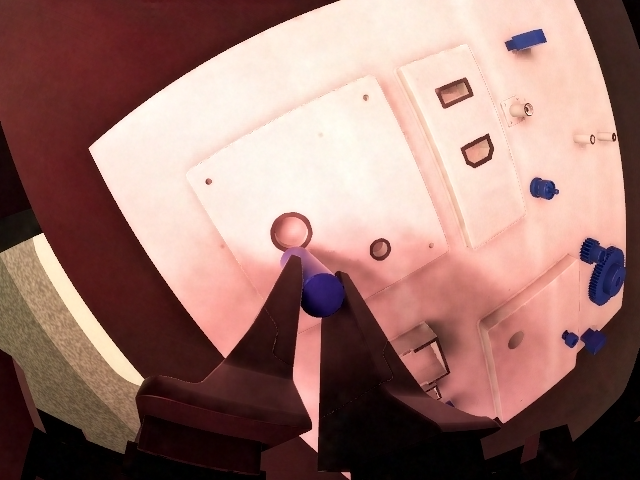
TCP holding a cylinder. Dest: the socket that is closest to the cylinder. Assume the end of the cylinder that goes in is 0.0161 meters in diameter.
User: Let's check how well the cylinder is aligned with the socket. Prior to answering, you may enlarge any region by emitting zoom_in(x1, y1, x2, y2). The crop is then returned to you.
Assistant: zoom_in(220, 190, 370, 340)
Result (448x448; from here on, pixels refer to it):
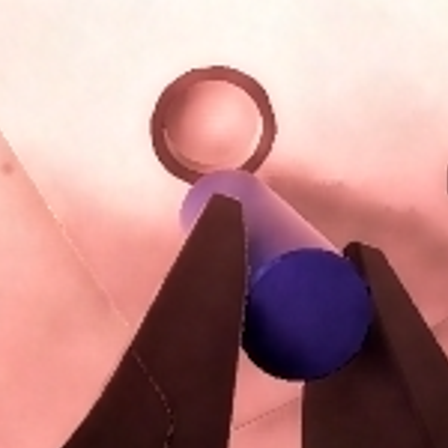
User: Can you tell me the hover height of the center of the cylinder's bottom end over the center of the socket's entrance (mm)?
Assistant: 13.1
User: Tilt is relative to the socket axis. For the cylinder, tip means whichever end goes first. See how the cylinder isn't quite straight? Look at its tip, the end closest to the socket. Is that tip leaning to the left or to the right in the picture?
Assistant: Left
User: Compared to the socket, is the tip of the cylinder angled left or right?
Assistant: Left.
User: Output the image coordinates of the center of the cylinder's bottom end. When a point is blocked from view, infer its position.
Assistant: [227, 216]
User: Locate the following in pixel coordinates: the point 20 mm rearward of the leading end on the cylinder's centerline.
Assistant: [253, 248]
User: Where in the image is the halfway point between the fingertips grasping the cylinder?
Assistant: [268, 240]
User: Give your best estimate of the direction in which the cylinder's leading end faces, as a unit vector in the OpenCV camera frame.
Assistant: [-0.25, -0.15, 0.96]
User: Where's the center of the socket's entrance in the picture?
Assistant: [213, 128]
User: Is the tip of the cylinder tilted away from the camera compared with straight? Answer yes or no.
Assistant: yes
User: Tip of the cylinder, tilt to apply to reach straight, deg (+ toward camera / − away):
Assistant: 6°
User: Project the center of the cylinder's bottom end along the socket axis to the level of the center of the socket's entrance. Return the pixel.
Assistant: [224, 190]
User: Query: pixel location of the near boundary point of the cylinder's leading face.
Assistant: [220, 168]
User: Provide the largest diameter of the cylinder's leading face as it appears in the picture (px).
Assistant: 98
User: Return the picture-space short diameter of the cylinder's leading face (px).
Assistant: 94
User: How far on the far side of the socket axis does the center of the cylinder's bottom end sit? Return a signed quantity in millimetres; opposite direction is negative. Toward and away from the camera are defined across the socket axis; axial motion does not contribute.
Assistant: 11.5
